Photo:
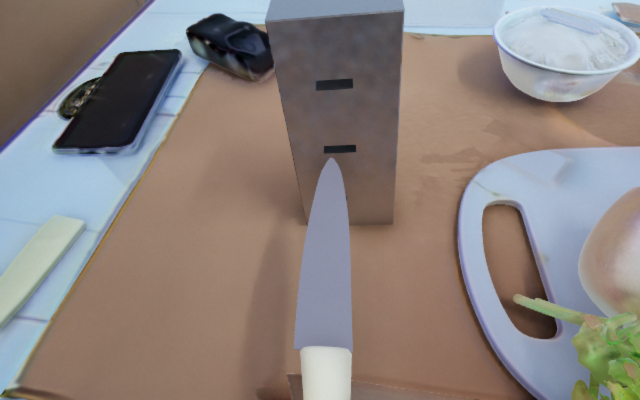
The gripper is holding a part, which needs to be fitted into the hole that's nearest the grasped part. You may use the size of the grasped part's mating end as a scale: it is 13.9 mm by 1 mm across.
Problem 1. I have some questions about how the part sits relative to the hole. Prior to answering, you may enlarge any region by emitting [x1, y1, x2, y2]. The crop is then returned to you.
[280, 110, 400, 230]
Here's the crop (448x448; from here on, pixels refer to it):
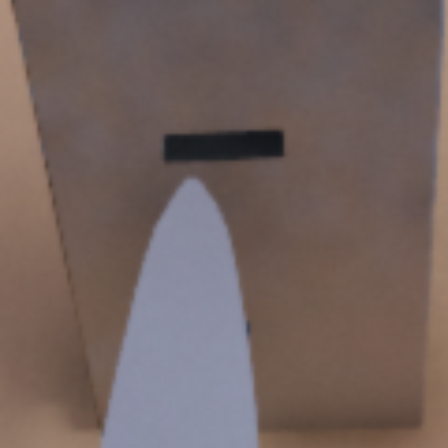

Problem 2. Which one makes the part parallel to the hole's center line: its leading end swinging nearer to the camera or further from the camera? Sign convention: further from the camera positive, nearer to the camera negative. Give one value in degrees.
3.4

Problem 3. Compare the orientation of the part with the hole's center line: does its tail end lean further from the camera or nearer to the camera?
Further

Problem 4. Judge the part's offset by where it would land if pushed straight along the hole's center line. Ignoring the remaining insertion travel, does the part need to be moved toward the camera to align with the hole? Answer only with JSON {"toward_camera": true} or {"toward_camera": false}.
{"toward_camera": false}

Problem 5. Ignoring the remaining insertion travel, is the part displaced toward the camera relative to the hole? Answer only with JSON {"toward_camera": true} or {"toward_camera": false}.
{"toward_camera": true}

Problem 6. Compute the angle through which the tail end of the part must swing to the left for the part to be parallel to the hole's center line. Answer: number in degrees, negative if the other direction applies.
-0.1

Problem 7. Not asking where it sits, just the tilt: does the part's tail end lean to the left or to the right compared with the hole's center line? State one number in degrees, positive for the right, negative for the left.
-0.1

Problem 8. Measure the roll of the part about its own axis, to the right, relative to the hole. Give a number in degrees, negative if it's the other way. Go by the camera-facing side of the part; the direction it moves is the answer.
11.5

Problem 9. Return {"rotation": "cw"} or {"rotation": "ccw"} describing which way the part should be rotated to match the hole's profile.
{"rotation": "ccw"}

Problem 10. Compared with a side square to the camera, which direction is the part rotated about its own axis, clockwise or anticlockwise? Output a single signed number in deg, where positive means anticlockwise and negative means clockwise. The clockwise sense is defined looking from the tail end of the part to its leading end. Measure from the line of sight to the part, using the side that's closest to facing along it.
-5.2
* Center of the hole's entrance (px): [222, 146]
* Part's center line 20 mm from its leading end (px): [188, 286]
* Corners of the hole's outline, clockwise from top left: [159, 135], [283, 129], [284, 158], [163, 163]
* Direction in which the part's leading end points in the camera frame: [0.05, -0.79, 0.62]

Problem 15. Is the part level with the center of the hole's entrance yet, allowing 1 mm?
No
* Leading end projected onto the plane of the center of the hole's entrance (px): [195, 117]
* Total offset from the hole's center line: 7.1 mm
